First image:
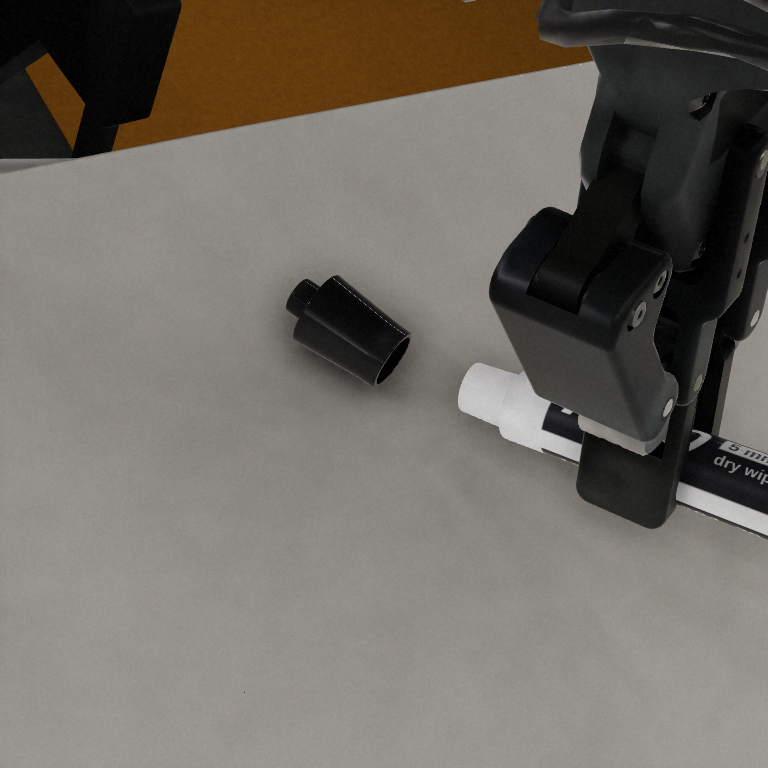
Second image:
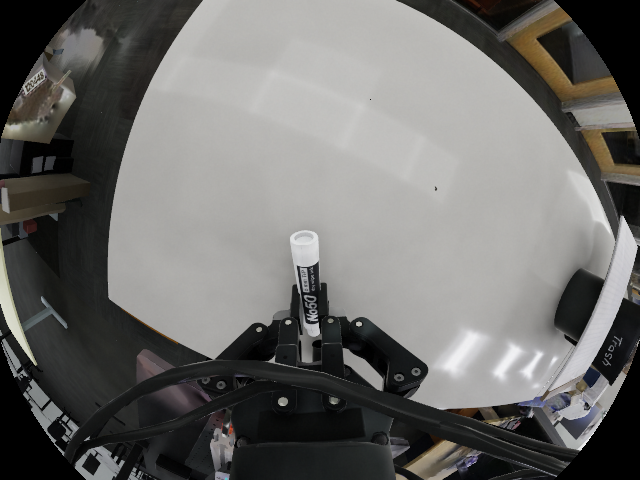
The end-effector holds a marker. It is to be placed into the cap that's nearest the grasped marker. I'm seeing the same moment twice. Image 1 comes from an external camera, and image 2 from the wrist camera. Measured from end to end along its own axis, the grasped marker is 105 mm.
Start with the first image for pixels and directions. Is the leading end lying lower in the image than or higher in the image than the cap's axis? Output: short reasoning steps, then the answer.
Leading end at (471, 387), cap at (393, 360)
Gap along the axis ≈ 18.7 mm
Pushed straight in, it lands at (406, 342)
Its miss has a component of 22.4 px up in the image
Scale that way ≈ 4.26 px/mm
Offset = 22.4 / 4.26 = 5.3 mm
Answer: higher
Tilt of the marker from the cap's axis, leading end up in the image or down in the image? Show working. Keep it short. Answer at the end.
Leading end at (471, 387)
50 mm back along its center line: (663, 457)
If it were straight, that would be at (648, 508)
The difference has a component of 49.3 px up in the image
At about 4.4 px/mm, that's 49.3 / 4.4 = 11.2 mm
Its rear end leans asin(11.2 / 50) = 13° that way, so its leading end points down in the image
Answer: down
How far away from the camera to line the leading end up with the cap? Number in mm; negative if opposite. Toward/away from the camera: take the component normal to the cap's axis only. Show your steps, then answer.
The first image: leading end at (471, 387), cap at (393, 360)
The second image: leading end at (314, 331), cap at (319, 343)
Let g be the gap along the axis, d the offset away from the first image's camera, and s the offset downward in the first image
s ≈ -5.3 mm
In the first image it looks 18.5 mm out along the axis: 0.98 g + 0.19 d = 18.5
In the second image it looks -4.3 mm across the axis (right is positive): -0.67 d + 0.74 s = -4.3
Solving: g = 18.8 mm, d = 0.6 mm
Answer: -0.6
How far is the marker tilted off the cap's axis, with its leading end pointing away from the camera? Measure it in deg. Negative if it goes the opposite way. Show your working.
If it were straight, the marker would be seen about 81° from end-on
It's seen about 67° from end-on
Its rear end leans 81 - 67 = 14° towards the camera, so its leading end points away from the camera
Answer: 14
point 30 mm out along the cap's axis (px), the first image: (497, 432)
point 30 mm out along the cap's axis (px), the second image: (317, 319)
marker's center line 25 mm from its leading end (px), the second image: (312, 315)
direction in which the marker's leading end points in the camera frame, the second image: [0.05, 0.84, 0.54]
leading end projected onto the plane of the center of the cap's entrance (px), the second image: (315, 346)
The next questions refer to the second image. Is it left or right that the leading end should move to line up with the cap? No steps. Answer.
right
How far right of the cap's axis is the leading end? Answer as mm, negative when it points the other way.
-4.3
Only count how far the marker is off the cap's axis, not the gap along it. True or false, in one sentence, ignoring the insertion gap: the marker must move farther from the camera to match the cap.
True, it must move farther from the camera.
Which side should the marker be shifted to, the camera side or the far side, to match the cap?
The far side, 3.1 mm.
